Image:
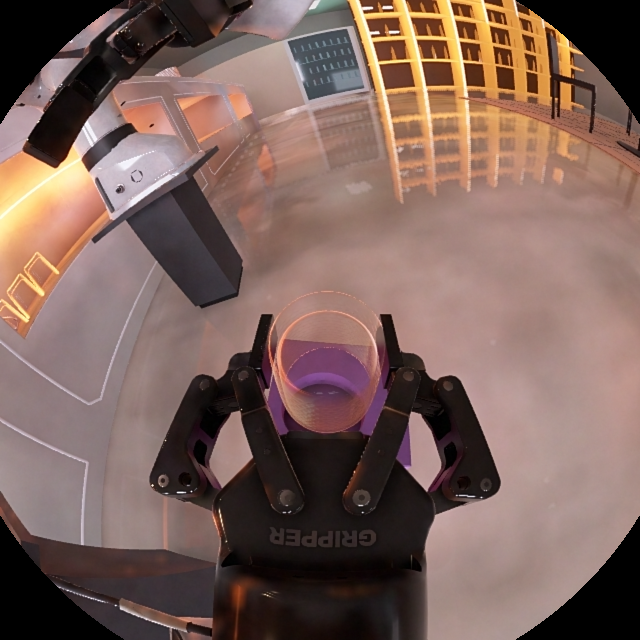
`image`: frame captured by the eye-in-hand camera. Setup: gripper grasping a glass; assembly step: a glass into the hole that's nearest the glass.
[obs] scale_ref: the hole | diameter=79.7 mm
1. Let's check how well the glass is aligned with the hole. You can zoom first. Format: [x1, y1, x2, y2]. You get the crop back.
[200, 260, 450, 510]
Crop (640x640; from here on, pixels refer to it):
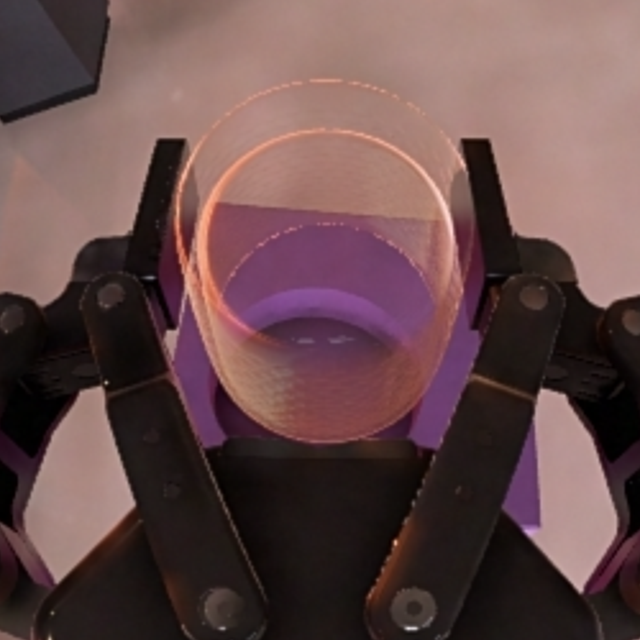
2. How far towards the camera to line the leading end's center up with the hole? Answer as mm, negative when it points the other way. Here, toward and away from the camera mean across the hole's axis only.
3.8
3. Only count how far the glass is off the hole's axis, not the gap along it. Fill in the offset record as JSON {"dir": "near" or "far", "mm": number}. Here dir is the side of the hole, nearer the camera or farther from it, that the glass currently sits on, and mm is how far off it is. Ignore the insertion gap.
{"dir": "far", "mm": 3.8}
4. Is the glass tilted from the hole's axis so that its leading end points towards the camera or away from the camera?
away
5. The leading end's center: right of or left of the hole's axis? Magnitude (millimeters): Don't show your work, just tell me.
right, 1.4 mm
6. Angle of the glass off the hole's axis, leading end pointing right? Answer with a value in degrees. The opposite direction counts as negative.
2
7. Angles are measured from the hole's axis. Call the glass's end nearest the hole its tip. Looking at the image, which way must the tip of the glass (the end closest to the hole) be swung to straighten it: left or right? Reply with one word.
left
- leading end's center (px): (326, 325)
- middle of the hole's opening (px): (316, 378)
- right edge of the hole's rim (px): (423, 388)
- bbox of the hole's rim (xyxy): [208, 288, 423, 481]
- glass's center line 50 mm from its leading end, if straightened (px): (336, 236)
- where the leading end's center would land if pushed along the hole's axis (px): (321, 369)
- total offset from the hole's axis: 4.1 mm
